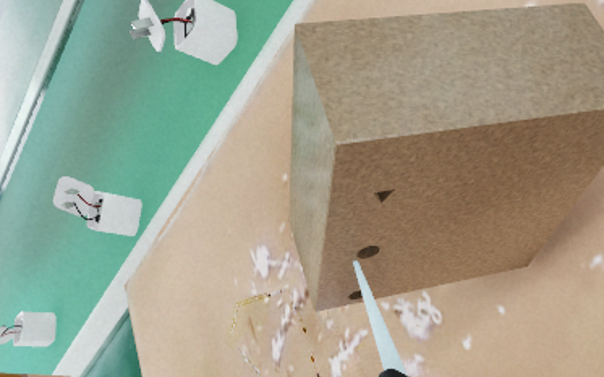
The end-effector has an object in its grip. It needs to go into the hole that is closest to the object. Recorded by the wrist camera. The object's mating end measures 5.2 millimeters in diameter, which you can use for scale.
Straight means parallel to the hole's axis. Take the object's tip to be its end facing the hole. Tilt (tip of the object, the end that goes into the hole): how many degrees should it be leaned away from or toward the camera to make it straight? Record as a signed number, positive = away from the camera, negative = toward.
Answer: 5°
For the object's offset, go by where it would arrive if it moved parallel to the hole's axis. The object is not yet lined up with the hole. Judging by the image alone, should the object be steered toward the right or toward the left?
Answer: Toward the right
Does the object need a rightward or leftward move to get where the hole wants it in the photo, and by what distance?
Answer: Rightward, 4.3 mm
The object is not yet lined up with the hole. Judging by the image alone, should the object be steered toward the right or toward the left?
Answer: Toward the right
